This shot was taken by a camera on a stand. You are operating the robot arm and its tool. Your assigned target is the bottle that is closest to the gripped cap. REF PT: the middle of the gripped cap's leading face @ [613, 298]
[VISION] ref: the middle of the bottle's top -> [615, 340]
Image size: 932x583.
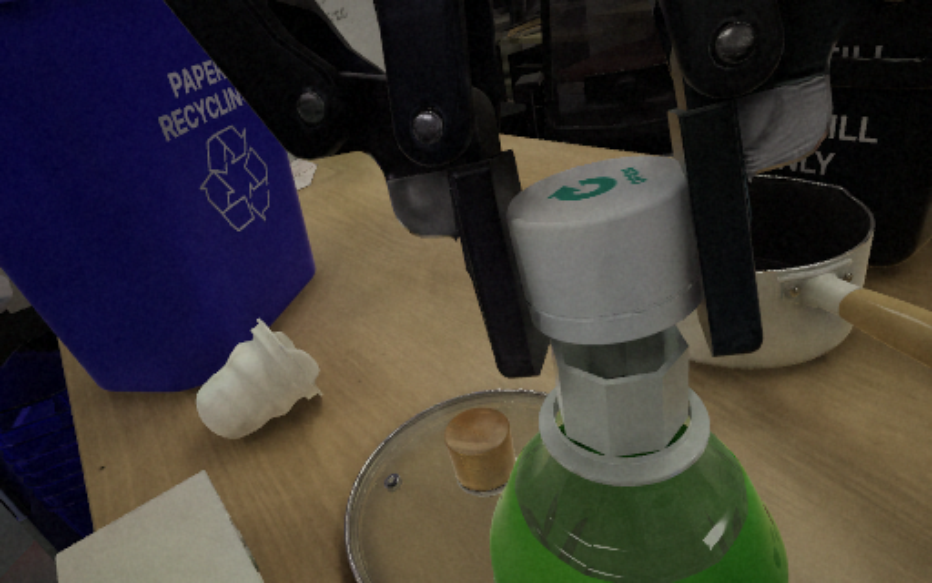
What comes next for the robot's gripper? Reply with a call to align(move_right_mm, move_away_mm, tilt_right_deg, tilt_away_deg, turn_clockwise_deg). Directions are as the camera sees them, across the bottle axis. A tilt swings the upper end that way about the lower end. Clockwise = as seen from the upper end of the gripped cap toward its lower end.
align(-0.1, -0.2, 6, -4, 0)

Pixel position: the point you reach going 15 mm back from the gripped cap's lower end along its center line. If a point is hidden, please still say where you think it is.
[598, 218]

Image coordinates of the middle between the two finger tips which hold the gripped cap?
[621, 347]

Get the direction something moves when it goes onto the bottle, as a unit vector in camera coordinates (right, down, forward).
[0.18, 0.85, 0.49]

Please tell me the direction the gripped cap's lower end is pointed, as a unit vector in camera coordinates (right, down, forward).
[0.27, 0.87, 0.41]

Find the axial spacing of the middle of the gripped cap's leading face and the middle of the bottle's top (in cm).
0.90

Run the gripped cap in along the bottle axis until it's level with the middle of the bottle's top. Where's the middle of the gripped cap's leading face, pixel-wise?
[616, 340]

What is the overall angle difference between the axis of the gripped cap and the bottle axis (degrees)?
7
